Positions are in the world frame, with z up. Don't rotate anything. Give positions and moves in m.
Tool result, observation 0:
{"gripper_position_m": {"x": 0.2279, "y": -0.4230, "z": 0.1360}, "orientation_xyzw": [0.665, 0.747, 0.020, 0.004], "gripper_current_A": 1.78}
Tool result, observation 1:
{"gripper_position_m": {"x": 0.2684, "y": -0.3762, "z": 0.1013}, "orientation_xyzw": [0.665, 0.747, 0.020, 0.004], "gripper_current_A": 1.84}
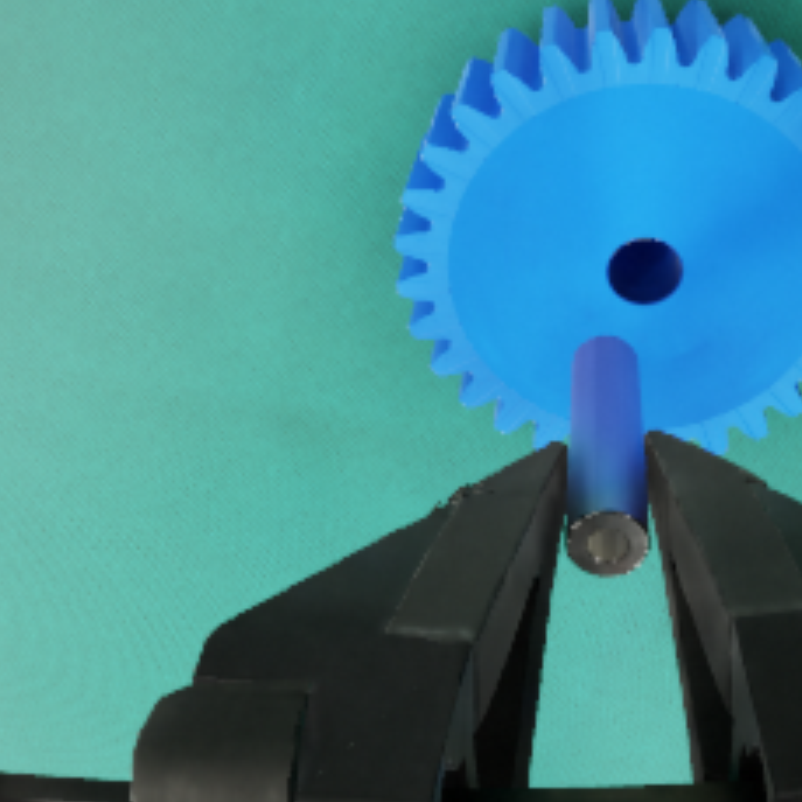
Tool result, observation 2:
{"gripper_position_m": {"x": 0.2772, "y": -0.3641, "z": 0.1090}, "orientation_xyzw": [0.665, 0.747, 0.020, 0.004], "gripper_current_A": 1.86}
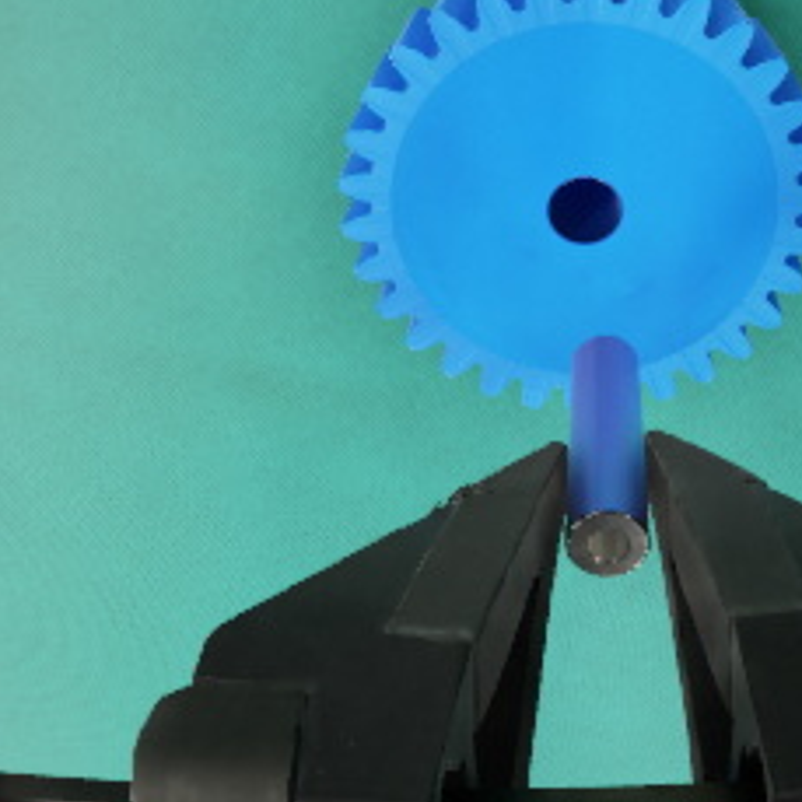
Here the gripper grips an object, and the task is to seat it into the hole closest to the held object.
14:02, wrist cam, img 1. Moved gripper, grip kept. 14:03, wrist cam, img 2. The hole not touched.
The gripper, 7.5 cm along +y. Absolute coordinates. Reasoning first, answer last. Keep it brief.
Now at {"x": 0.2772, "y": -0.3641, "z": 0.1090}
Move by {"x": 0.0000, "y": 0.0750, "z": 0.0000}
x: 0.2772 + 0.0000 = 0.2772
y: -0.3641 + 0.0750 = -0.2891
z: 0.1090 + 0.0000 = 0.1090
Final answer: {"x": 0.2772, "y": -0.2891, "z": 0.1090}
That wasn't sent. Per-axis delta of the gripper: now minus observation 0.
{"x": 0.0493, "y": 0.0589, "z": -0.0270}
